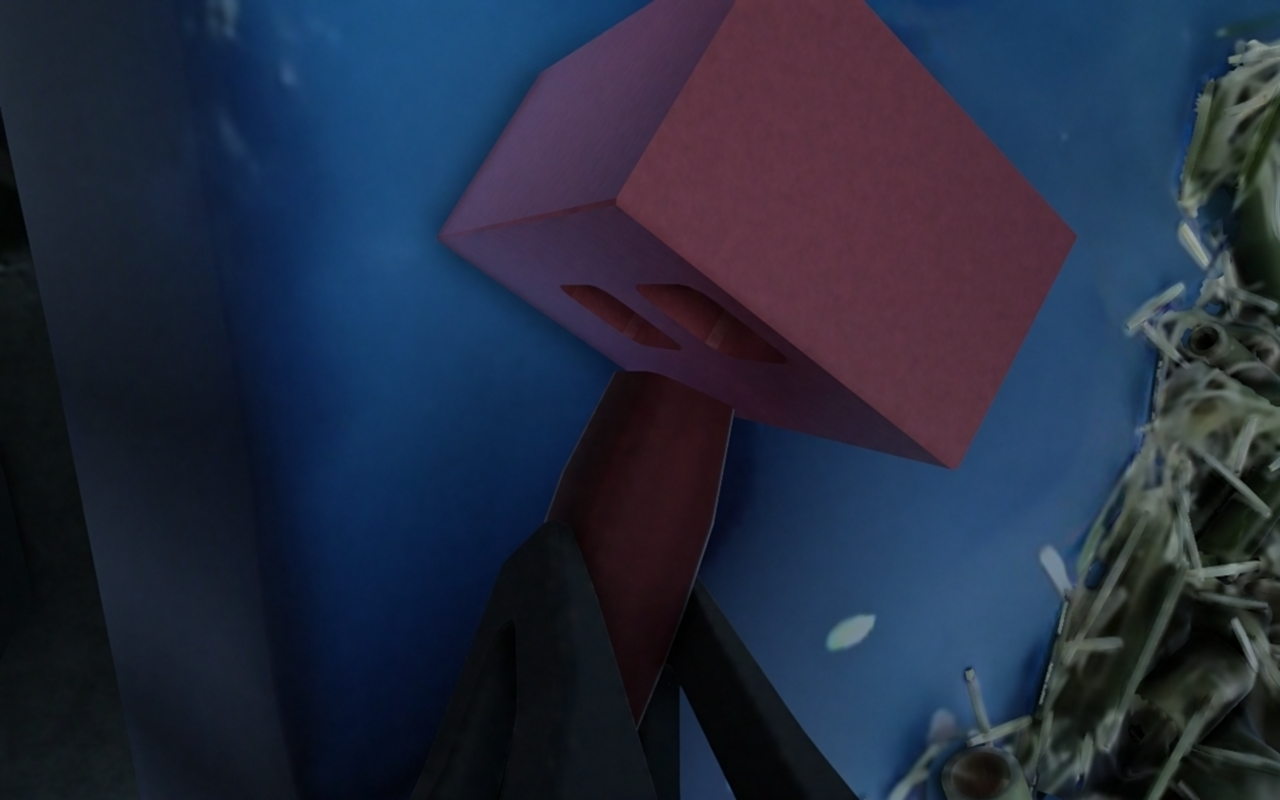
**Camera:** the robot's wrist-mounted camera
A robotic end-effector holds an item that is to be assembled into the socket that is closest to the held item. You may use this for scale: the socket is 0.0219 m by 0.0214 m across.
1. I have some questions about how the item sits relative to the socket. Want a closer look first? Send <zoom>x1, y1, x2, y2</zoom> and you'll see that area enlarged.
<zoom>430, 230, 870, 670</zoom>
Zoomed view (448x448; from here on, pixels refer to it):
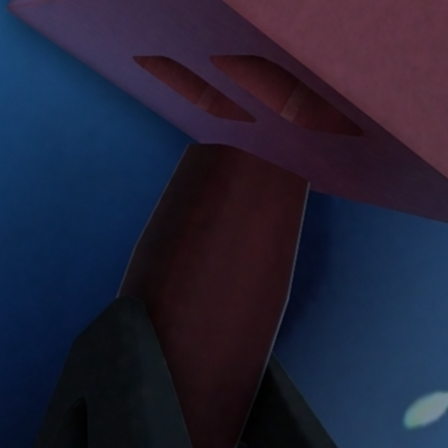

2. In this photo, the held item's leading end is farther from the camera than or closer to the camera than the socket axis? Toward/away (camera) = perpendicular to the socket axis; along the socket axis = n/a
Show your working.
Leading end at [247, 163], socket at [284, 95]
Gap along the axis ≈ 11.3 mm
Pushed straight in, it lands at [284, 100]
Its miss has a component of 3.9 px farther from the camera
Scale that way ≈ 1.64 px/mm
Offset = 3.9 / 1.64 = 2.4 mm
Answer: Farther

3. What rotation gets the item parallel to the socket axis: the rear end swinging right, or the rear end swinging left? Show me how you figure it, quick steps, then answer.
Leading end at [247, 163]
20 mm back along its center line: [204, 289]
If it were straight, that would be at [181, 278]
The difference has a component of 24.8 px right
At about 6.76 px/mm, that's 24.8 / 6.76 = 3.7 mm
Its rear end leans asin(3.7 / 20) = 11° that way, so its leading end points left
Answer: Left

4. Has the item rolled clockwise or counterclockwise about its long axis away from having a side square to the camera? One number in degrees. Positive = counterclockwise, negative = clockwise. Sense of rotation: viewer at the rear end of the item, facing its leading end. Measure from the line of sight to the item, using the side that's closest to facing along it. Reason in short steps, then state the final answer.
Across its leading end, its midline runs from [203, 143] to [290, 182]
Square to the camera, that would run from [196, 145] to [299, 181]
So it's rolled about 29° clockwise
Answer: -29
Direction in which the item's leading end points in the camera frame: [0.33, -0.93, 0.14]
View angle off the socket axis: 76°
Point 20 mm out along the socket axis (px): [218, 210]
